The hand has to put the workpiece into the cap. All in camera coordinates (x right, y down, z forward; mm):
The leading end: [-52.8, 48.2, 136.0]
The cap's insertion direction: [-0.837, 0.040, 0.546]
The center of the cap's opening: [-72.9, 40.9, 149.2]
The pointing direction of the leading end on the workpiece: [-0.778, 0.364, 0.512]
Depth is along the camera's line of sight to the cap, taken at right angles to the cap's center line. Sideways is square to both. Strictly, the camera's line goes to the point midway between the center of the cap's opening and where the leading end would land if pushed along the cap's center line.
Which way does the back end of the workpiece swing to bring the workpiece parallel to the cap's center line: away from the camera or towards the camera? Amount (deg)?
8 degrees away

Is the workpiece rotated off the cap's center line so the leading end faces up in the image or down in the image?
down

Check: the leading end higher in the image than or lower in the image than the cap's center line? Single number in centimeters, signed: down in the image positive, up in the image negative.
0.8
